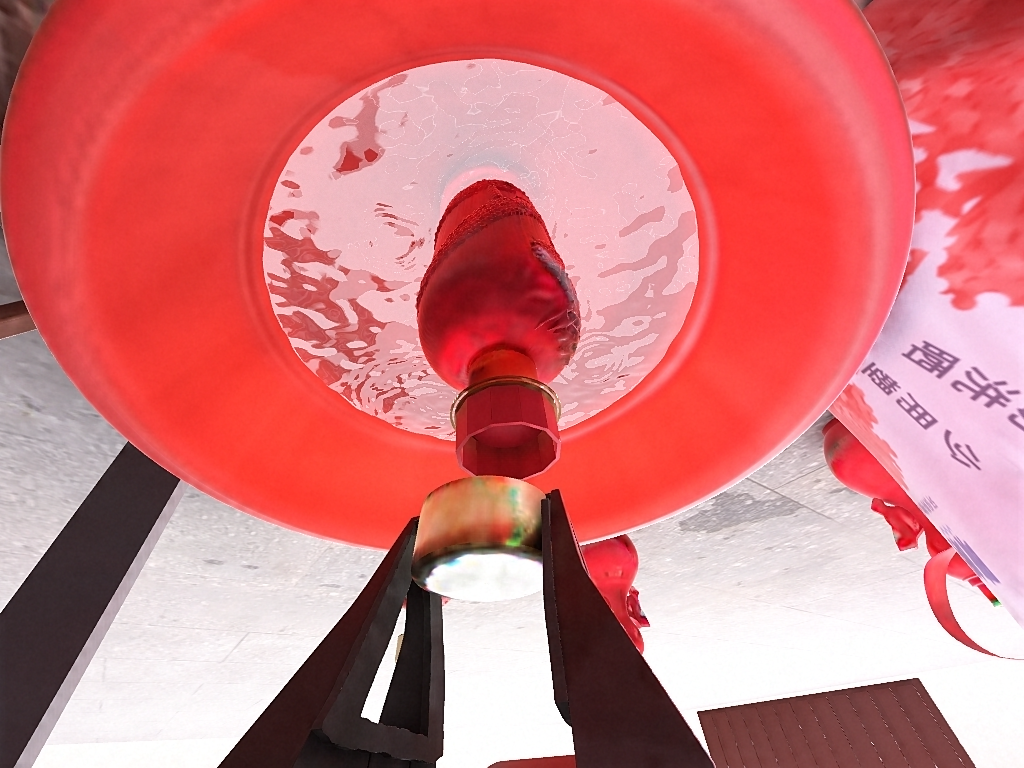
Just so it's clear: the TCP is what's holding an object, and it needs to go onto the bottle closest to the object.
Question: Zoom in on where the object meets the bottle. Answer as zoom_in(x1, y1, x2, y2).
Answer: zoom_in(360, 390, 600, 630)
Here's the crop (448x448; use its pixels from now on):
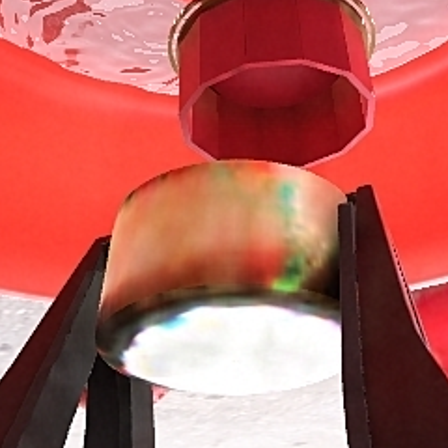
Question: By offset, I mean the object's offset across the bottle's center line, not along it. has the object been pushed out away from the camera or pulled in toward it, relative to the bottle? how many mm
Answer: pushed out away from the camera, 6.4 mm
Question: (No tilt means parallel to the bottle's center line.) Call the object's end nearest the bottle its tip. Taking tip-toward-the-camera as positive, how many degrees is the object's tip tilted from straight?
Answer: -3 degrees
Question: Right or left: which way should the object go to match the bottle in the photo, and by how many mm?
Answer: Right, 9.2 mm
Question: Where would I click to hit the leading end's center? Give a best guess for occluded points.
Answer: (236, 225)
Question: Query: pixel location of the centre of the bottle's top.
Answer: (277, 121)
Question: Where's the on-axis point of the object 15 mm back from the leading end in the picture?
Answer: (236, 304)
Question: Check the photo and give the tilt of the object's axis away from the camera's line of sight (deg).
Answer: 61
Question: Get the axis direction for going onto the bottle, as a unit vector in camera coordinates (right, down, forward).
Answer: [-0.08, -0.72, 0.69]
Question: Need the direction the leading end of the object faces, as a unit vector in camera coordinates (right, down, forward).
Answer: [-0.05, -0.68, 0.73]
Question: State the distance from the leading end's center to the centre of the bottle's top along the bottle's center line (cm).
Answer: 1.85
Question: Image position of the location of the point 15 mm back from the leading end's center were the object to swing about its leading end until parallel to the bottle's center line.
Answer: (239, 305)
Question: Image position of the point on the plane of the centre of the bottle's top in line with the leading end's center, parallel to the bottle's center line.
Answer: (233, 142)
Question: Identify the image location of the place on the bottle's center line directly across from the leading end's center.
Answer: (284, 206)
